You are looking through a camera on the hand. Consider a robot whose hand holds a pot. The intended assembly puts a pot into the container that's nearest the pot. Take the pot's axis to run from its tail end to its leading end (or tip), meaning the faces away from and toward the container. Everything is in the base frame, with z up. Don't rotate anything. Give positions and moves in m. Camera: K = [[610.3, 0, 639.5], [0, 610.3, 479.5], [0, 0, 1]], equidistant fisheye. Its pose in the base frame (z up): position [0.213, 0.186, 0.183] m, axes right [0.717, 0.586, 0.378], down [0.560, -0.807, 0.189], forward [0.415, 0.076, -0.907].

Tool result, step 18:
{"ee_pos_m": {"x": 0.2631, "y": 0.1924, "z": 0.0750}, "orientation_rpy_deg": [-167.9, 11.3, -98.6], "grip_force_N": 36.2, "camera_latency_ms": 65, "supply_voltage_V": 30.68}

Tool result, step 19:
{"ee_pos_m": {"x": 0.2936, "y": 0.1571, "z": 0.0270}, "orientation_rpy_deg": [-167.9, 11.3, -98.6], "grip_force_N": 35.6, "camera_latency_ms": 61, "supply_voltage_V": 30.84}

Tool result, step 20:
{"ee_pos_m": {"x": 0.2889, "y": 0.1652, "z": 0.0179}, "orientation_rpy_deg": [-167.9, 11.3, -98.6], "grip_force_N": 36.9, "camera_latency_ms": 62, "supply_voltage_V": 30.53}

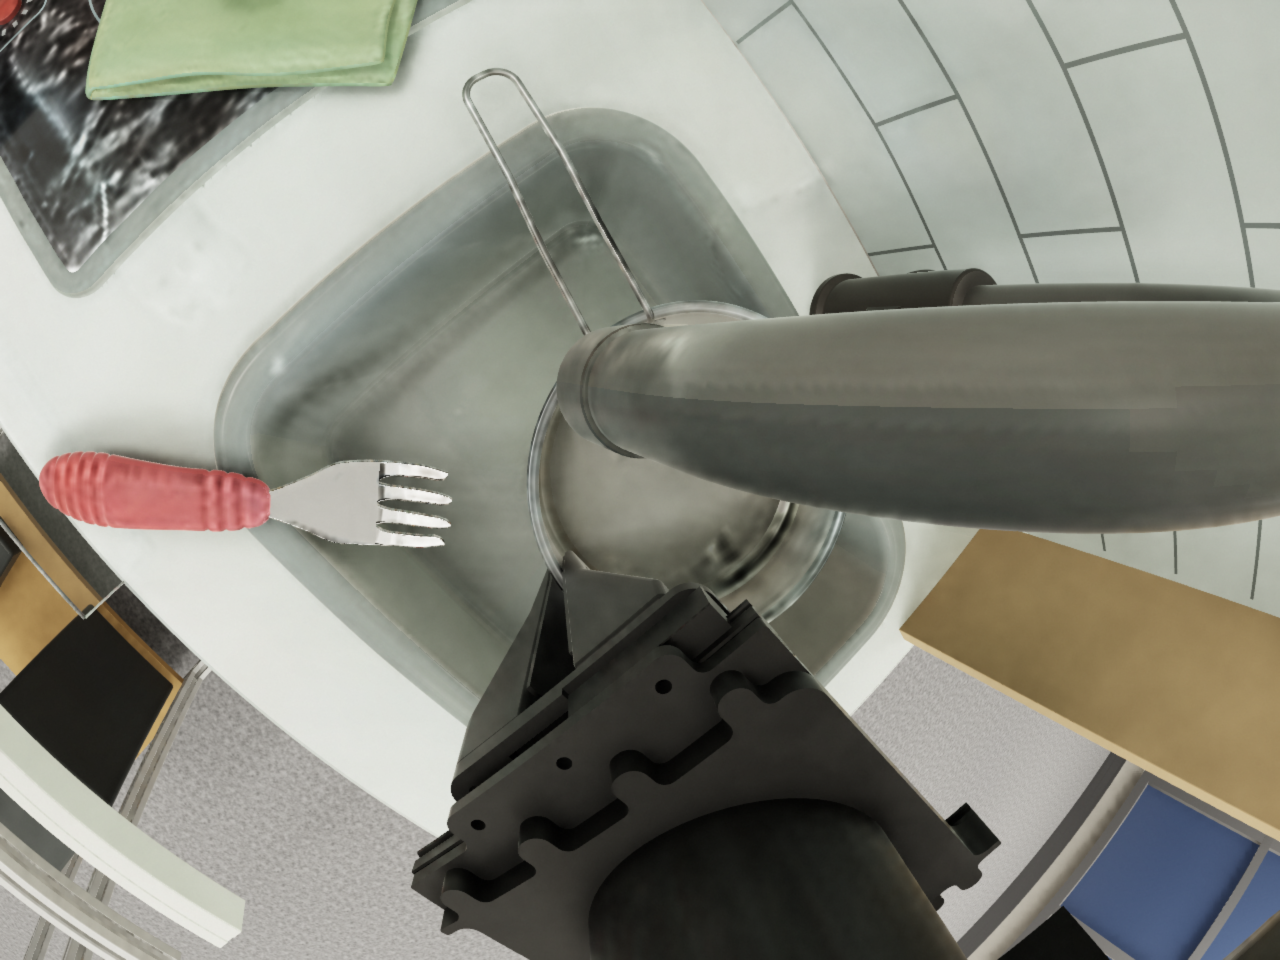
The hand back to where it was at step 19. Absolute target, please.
{"x": 0.2936, "y": 0.1571, "z": 0.0270}

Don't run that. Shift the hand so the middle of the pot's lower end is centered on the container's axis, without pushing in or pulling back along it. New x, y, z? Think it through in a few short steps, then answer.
Now at {"x": 0.2889, "y": 0.1652, "z": 0.0179}
Move by {"x": 0.0044, "y": -0.0199, "z": 0.0000}
x: 0.2889 + 0.0044 = 0.2933
y: 0.1652 - 0.0199 = 0.1453
z: 0.0179 + 0.0000 = 0.0179
Final answer: {"x": 0.2933, "y": 0.1453, "z": 0.0179}
